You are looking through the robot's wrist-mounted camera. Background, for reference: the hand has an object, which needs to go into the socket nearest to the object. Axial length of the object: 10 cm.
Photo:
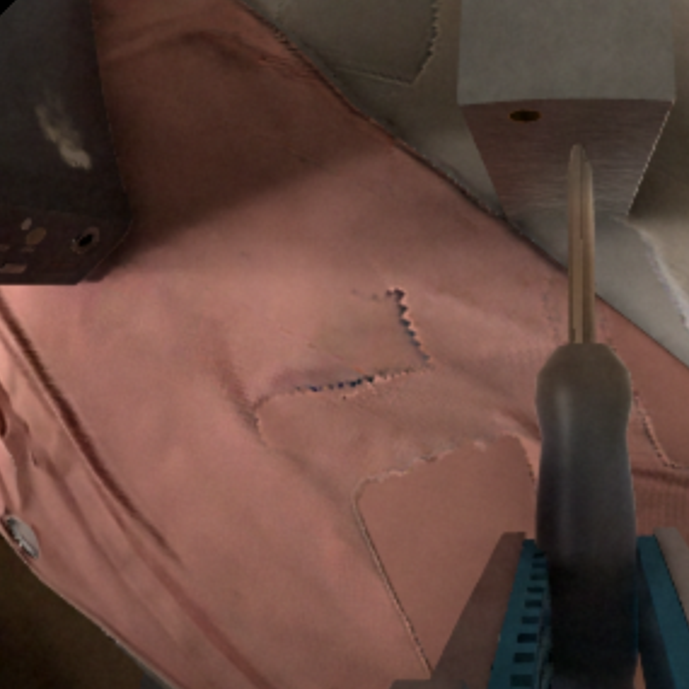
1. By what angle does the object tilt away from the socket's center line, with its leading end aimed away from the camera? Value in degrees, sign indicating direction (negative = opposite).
+11
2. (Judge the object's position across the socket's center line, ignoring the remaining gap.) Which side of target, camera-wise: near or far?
Far.
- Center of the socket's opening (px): (525, 116)
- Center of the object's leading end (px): (578, 144)
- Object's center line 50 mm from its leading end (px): (586, 440)
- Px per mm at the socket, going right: 6.8
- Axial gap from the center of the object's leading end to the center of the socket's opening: 2.2 mm
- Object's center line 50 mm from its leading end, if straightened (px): (584, 439)
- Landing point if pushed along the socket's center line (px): (578, 133)
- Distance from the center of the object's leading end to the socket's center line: 11.2 mm
